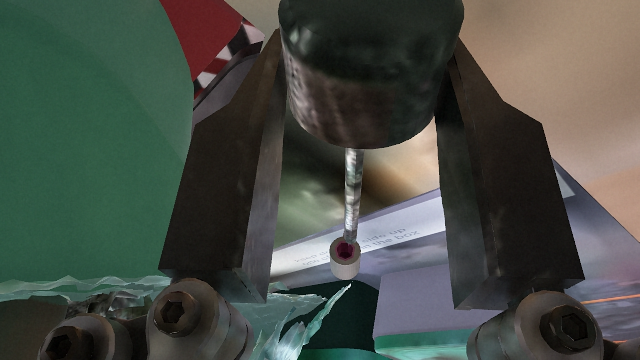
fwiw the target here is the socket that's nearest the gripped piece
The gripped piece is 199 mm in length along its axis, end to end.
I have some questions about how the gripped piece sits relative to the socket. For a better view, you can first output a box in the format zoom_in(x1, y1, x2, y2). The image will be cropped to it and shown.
zoom_in(310, 200, 410, 300)
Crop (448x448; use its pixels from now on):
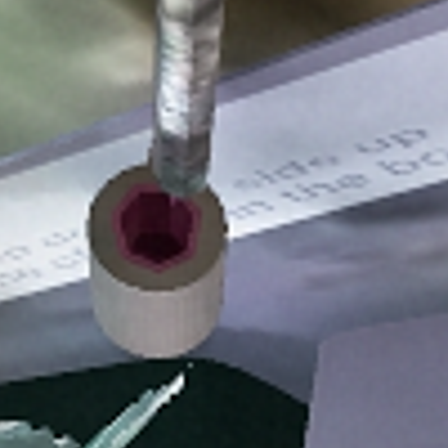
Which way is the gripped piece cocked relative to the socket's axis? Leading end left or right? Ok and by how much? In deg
left, 1 degree
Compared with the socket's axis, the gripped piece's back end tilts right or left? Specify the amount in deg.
right, 1 degree
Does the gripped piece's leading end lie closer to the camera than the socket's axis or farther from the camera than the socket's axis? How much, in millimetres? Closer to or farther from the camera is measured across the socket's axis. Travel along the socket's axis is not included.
farther, 1.6 mm
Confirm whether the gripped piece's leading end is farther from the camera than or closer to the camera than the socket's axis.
farther
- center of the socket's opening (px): [156, 225]
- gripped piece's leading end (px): [181, 173]
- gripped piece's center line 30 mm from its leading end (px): [188, 38]
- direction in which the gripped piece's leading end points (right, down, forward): [0.04, 0.56, 0.83]
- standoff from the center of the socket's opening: 11.0 mm
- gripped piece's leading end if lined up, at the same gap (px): [157, 186]
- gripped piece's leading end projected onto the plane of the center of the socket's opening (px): [180, 213]
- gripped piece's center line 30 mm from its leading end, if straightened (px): [184, 42]
